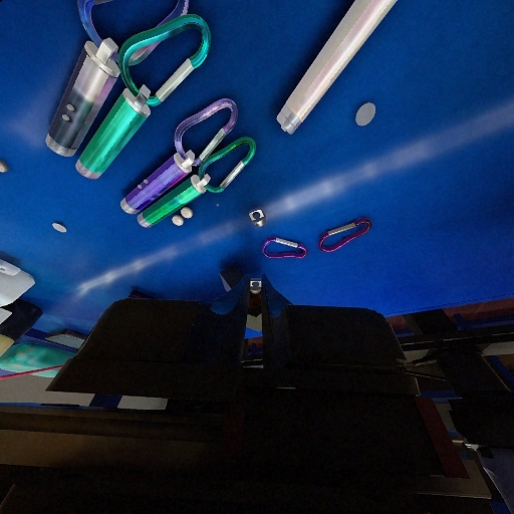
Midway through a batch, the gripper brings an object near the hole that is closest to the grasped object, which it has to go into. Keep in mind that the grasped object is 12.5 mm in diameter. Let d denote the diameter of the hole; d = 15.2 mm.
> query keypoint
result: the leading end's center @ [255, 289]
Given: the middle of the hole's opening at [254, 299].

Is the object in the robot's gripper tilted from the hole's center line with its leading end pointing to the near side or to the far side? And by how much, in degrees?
Near side, 4.8°
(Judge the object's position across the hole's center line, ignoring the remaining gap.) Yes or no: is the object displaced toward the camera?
No
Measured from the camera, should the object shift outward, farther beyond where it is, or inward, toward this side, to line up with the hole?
Inward
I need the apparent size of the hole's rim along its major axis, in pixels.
17 px
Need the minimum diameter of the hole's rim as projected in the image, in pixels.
14 px
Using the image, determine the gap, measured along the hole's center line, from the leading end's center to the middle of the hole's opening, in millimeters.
5.2 mm
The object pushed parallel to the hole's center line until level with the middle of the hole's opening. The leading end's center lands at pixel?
[256, 292]
